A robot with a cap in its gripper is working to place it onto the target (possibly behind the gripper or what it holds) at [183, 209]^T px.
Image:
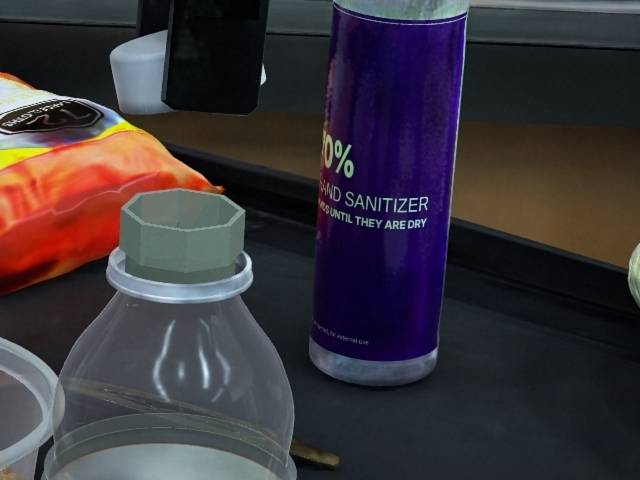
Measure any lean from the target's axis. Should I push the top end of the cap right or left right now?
Right
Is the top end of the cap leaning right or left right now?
Left
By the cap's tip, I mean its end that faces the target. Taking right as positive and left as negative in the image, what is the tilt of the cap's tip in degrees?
15.0°
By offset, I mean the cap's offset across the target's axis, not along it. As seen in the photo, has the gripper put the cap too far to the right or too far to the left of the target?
It has put it too far to the right.
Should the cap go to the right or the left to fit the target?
It should go to the left.
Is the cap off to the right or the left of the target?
It's off to the right.
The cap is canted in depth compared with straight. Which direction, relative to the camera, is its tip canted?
Toward the camera
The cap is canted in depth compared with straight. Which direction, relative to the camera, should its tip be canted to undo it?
Away from the camera
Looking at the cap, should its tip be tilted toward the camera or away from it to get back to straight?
away
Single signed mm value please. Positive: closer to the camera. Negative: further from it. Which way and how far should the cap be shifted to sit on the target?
1.3
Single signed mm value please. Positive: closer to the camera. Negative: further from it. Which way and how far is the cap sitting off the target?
-1.3
